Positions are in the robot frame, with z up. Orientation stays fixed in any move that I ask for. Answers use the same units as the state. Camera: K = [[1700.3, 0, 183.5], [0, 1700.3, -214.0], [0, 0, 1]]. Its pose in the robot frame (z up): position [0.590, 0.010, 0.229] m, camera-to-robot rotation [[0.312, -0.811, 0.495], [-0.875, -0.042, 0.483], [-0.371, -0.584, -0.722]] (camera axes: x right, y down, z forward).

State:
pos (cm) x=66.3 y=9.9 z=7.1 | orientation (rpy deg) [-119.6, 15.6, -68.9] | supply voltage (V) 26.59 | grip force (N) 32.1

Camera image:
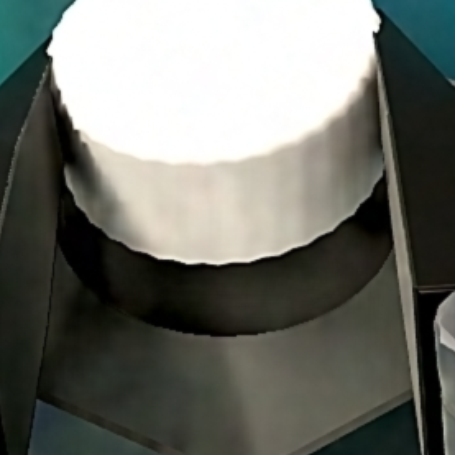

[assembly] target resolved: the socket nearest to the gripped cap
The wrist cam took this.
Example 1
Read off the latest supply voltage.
26.59 V
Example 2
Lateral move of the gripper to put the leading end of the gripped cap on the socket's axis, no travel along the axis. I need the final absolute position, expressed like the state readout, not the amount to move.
x=66.1 y=9.8 z=7.2
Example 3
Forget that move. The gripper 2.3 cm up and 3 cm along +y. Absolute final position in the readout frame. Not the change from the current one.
x=66.3 y=12.9 z=9.4
